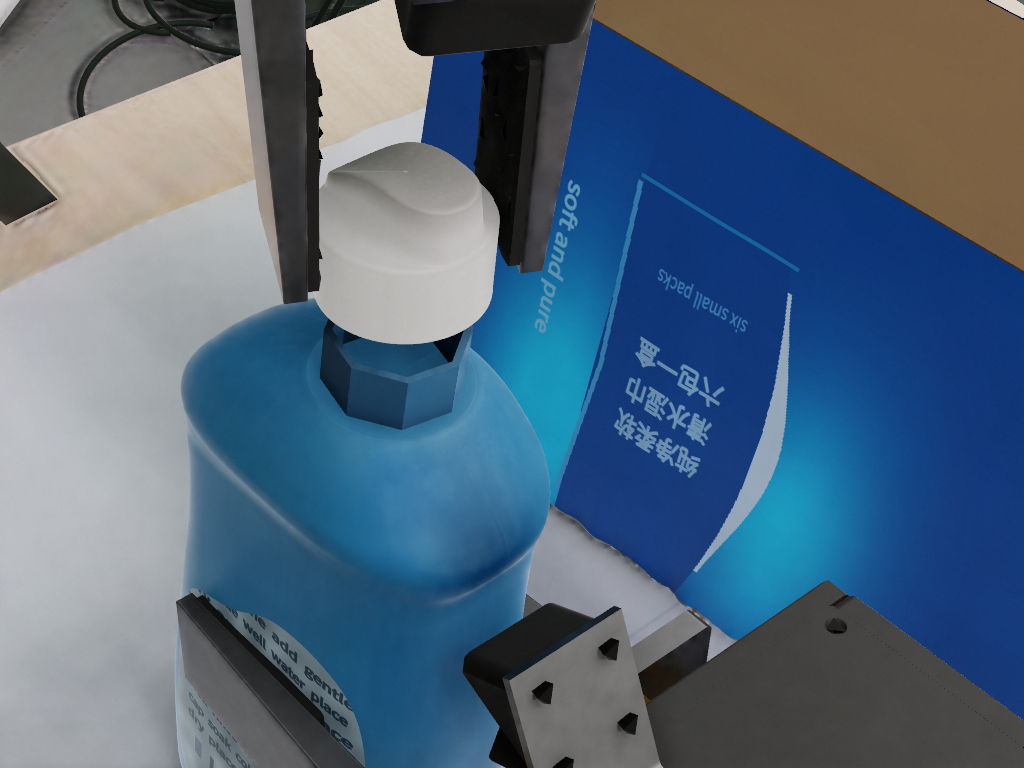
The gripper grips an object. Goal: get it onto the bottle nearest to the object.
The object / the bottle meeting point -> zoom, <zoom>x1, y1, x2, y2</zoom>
<zoom>240, 90, 600, 450</zoom>
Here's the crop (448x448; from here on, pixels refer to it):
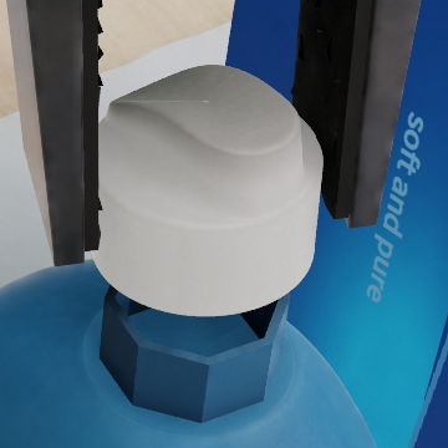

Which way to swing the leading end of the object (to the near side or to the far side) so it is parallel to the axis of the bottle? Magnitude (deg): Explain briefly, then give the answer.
Leading end at [202, 242]
20 mm back along its center line: [205, 127]
If it were straight, that would be at [216, 135]
The difference has a component of 6.4 px to the far side
At about 4.85 px/mm, that's 6.4 / 4.85 = 1.3 mm
Its top leans asin(1.3 / 20) = 4° that way, so its leading end points to the near side
=> 4° to the far side

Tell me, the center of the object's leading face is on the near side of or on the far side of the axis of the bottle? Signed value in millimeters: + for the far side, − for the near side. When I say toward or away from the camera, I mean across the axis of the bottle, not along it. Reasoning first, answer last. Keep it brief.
Leading end at [202, 242], bottle at [198, 296]
Gap along the axis ≈ 7.8 mm
Pushed straight on, it lands at [197, 282]
Its miss has a component of 13.7 px to the far side
Scale that way ≈ 4.91 px/mm
Offset = 13.7 / 4.91 = 2.8 mm
=> 2.8

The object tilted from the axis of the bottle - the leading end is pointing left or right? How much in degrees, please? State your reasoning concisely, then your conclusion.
Leading end at [202, 242]
20 mm back along its center line: [205, 127]
If it were straight, that would be at [216, 135]
The difference has a component of 12.0 px left
At about 7.45 px/mm, that's 12.0 / 7.45 = 1.6 mm
Its top leans asin(1.6 / 20) = 5° that way, so its leading end points right
=> 5° right
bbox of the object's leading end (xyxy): [90, 174, 314, 316]
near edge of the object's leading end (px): [192, 316]
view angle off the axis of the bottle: 45°
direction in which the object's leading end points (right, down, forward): [-0.06, 0.74, 0.67]
